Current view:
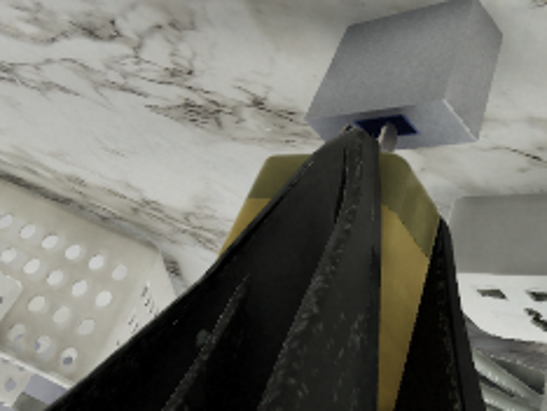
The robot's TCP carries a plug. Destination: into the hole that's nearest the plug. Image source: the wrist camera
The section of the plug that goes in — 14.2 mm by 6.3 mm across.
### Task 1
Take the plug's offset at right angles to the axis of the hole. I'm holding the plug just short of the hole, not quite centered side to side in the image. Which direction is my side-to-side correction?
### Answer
Rightward.
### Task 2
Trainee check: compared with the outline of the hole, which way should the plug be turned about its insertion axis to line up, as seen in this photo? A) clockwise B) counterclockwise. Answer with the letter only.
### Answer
B
